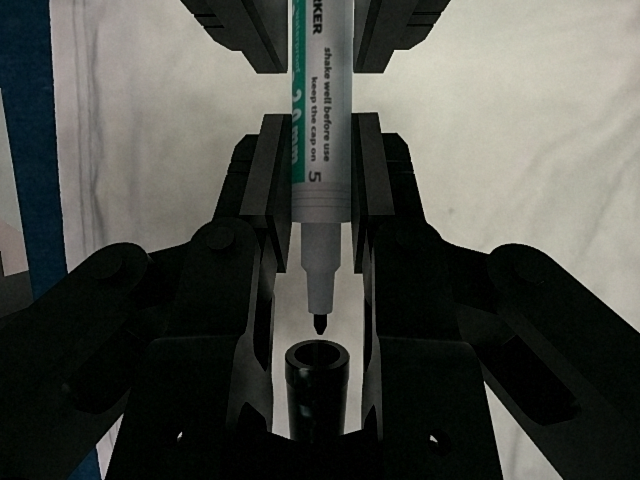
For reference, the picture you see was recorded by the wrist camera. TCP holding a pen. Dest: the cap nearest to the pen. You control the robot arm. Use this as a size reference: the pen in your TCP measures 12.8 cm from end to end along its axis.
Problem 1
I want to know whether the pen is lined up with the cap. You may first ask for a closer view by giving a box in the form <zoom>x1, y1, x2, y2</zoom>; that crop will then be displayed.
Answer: <zoom>200, 170, 400, 370</zoom>
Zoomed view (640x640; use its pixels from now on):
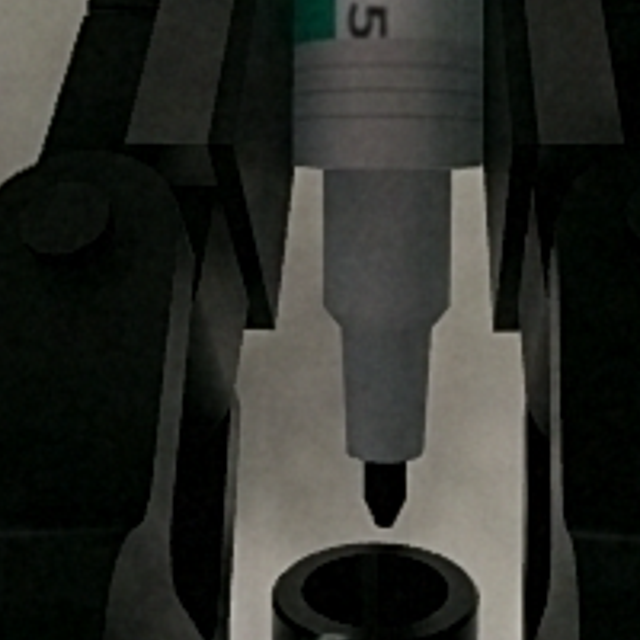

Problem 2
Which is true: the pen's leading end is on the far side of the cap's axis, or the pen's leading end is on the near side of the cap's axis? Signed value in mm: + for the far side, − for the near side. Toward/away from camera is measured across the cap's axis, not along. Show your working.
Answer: Leading end at (384, 526), cap at (375, 588)
Gap along the axis ≈ 0.6 mm
Pushed straight in, it lands at (384, 532)
Its miss has a component of 55.2 px to the far side
Scale that way ≈ 5.71 px/mm
Offset = 55.2 / 5.71 = 9.7 mm
So: 9.7

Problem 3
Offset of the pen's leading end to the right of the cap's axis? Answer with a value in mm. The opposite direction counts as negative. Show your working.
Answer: Leading end at (384, 526), cap at (375, 588)
Gap along the axis ≈ 0.6 mm
Pushed straight in, it lands at (384, 532)
Its miss has a component of 8.7 px right
Scale that way ≈ 11.96 px/mm
Offset = 8.7 / 11.96 = 0.7 mm
So: 0.7

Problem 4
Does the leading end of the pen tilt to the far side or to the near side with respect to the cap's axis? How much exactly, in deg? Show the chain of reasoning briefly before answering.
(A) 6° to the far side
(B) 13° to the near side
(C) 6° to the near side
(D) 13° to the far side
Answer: If it were straight, the pen would be seen about 65° from end-on
It's seen about 71° from end-on
Its rear end leans 71 - 65 = 6° to the far side, so its leading end points to the near side
So: C

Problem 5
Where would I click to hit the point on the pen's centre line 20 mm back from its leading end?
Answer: (386, 300)

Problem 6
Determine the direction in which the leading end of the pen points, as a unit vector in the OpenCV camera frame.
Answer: [-0.01, 1.00, 0.05]
